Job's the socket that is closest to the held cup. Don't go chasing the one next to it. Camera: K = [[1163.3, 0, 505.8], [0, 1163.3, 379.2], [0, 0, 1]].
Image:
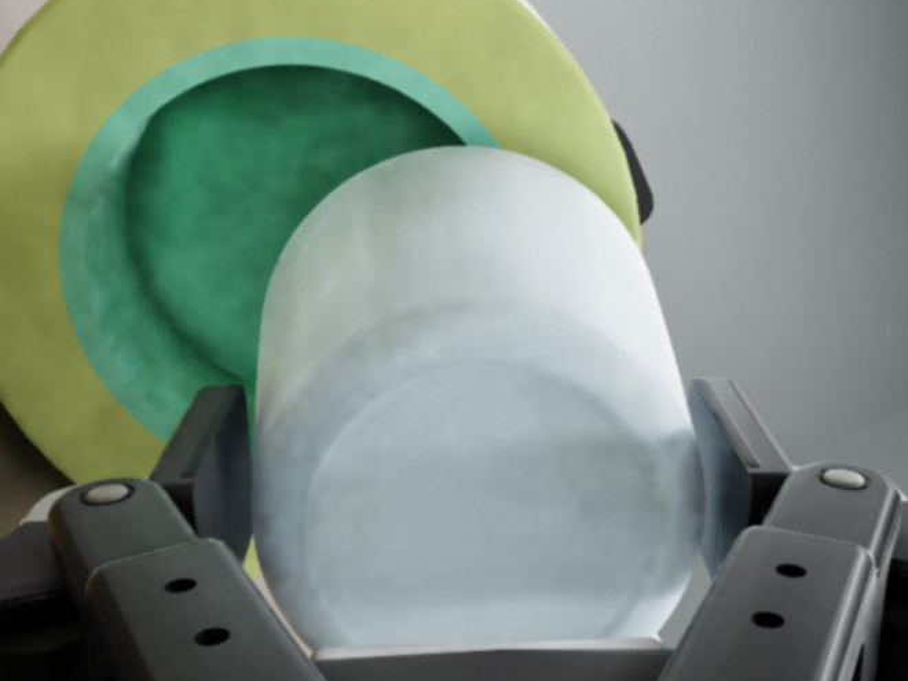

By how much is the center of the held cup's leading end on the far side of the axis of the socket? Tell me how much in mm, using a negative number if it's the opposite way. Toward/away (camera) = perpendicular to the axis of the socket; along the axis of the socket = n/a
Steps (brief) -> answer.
Leading end at [462, 347], socket at [304, 281]
Gap along the axis ≈ 4.7 mm
Pushed straight in, it lands at [461, 337]
Its miss has a component of 47.6 px farther from the camera
Scale that way ≈ 4.87 px/mm
Offset = 47.6 / 4.87 = 9.8 mm
So: 9.8
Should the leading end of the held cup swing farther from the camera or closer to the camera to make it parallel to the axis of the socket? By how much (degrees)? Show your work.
If it were straight, the held cup would be seen about 23° from end-on
It's seen about 16° from end-on
Its tail end leans 23 - 16 = 7° closer to the camera, so its leading end points farther from the camera
So: closer, 7 degrees
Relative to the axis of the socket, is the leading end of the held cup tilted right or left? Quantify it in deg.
right, 1 degree
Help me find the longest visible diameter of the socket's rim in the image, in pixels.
433 px
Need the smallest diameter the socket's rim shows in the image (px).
398 px
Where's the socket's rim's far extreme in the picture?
[300, 467]
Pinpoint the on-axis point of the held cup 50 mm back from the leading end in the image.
[472, 440]
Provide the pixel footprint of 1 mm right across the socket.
5.4
